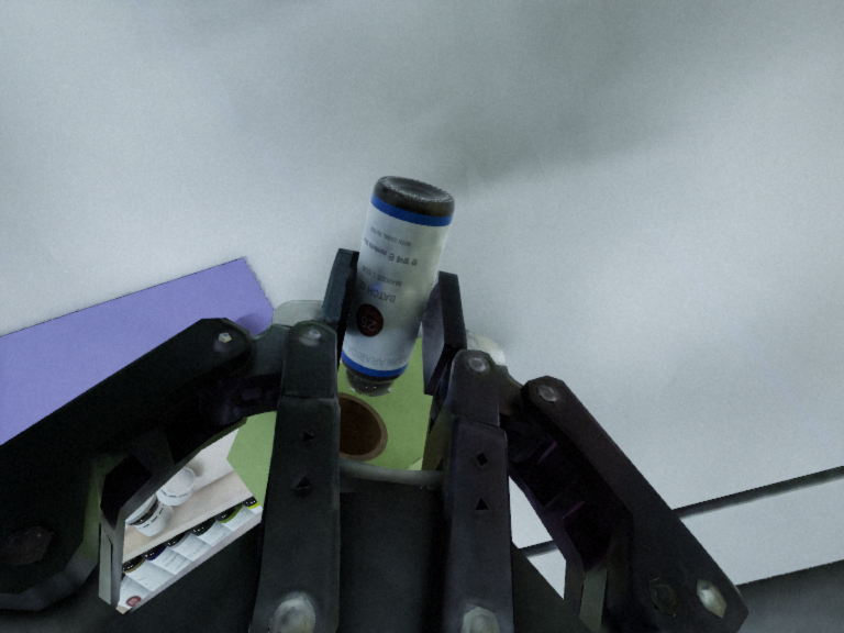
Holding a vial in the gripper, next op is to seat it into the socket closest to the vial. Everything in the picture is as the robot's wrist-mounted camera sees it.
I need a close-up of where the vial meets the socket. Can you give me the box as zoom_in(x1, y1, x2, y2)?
zoom_in(180, 170, 620, 610)
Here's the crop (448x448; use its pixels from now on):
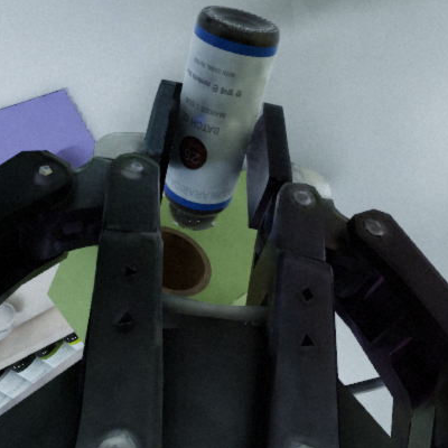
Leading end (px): (192, 212)
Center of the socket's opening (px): (170, 258)
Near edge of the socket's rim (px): (156, 283)
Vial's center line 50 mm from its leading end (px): (224, 84)
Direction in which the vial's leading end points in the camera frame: [-0.25, 0.84, 0.48]
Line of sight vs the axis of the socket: 48 degrees
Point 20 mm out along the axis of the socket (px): (192, 221)
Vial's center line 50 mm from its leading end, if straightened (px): (260, 95)
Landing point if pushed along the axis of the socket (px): (166, 258)
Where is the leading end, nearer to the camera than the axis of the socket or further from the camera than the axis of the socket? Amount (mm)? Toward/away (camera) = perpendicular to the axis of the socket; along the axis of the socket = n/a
Nearer, 1 mm
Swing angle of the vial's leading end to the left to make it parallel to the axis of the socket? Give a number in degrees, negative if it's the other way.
12
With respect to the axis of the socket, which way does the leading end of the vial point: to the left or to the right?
Right
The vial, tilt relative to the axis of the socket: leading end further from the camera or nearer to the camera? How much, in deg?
Further, 4 degrees
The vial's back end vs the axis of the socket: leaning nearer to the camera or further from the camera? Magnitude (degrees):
Nearer, 4 degrees
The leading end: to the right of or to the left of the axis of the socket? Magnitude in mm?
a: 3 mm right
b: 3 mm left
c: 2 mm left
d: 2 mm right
c
